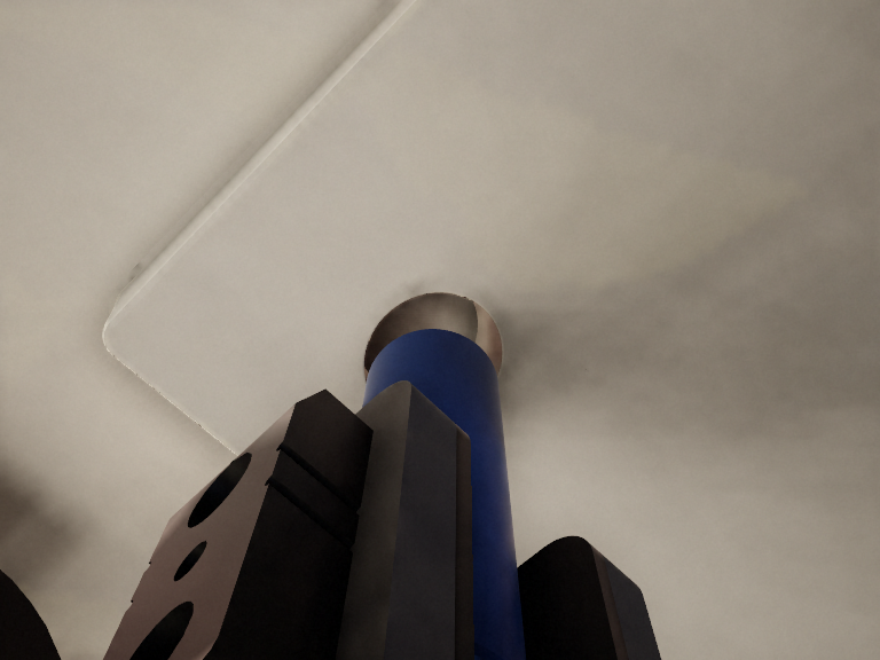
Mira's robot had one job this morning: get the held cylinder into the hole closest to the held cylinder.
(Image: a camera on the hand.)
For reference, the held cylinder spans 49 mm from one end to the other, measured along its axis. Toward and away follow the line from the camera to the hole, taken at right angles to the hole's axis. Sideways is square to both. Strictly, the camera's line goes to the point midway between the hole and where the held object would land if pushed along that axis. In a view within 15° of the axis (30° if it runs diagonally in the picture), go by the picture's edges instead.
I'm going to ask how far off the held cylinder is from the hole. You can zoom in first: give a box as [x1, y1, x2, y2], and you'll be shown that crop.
[290, 270, 570, 550]
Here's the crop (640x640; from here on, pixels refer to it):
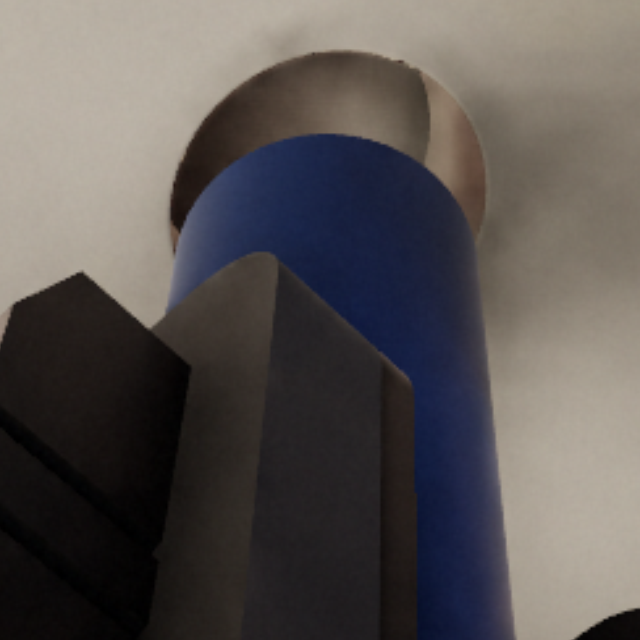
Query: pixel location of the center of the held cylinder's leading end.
[326, 270]
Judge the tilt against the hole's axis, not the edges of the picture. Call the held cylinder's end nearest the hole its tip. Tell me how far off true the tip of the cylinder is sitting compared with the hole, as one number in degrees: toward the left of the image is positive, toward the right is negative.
-11°
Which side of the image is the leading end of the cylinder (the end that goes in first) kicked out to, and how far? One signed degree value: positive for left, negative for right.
-11°
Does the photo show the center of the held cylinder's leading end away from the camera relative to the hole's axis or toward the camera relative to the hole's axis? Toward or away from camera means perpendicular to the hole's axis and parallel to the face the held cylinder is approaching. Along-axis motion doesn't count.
away
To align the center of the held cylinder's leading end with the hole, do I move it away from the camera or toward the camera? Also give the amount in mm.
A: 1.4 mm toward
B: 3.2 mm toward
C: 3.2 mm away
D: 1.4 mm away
A
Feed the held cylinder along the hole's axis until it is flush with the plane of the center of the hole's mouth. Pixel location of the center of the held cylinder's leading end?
[313, 240]
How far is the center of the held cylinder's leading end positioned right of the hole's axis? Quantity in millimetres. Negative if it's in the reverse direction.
-1.5
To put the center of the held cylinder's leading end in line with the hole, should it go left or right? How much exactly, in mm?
right, 1.5 mm
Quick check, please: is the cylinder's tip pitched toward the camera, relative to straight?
Yes
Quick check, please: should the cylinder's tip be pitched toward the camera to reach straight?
No
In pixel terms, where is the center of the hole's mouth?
[329, 206]
